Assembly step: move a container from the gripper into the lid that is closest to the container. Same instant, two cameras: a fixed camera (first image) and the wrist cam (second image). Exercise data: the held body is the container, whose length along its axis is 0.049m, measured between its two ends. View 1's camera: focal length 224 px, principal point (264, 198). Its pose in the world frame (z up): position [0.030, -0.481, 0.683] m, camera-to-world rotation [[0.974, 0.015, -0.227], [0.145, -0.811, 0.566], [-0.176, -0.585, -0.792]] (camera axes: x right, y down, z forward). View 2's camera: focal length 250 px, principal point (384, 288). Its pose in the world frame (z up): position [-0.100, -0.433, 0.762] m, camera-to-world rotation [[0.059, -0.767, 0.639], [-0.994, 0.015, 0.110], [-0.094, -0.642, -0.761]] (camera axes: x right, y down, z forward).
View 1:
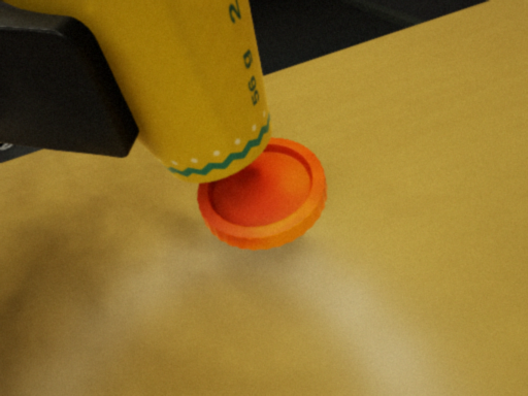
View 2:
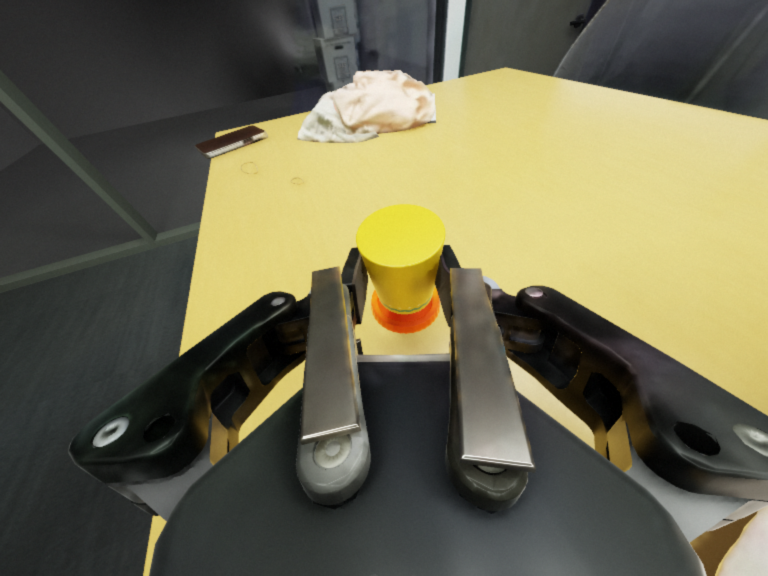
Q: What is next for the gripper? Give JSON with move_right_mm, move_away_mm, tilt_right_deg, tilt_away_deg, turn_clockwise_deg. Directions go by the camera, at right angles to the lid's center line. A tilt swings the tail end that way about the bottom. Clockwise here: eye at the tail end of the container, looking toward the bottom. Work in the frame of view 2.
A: {"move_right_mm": -0.4, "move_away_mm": 8.7, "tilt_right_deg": 2, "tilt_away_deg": 6, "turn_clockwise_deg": 0}
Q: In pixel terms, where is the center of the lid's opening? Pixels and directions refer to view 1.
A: (258, 179)
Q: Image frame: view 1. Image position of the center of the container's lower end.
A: (219, 142)
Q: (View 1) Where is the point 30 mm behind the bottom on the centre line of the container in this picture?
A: (159, 29)
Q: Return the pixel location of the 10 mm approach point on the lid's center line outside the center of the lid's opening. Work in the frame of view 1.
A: (252, 160)
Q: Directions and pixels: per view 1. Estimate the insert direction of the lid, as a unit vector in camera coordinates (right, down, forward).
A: [0.18, 0.58, 0.79]
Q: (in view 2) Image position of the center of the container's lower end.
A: (405, 290)
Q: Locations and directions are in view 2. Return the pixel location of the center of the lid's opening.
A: (404, 297)
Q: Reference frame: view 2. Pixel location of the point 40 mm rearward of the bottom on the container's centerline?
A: (400, 245)
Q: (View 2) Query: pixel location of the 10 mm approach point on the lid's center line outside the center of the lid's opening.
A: (404, 288)
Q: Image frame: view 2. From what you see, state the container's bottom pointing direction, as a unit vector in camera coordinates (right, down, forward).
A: [0.12, 0.56, 0.82]
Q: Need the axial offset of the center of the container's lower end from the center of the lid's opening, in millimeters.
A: 18.9 mm
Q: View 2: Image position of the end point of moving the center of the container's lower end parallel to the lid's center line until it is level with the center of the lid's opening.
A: (405, 307)
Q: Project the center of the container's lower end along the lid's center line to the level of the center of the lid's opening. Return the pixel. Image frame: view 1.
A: (235, 181)
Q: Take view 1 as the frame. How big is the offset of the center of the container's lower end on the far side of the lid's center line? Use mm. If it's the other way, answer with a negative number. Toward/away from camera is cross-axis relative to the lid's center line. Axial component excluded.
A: +3.1
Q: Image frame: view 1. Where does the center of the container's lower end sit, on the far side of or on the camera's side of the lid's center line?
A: far side
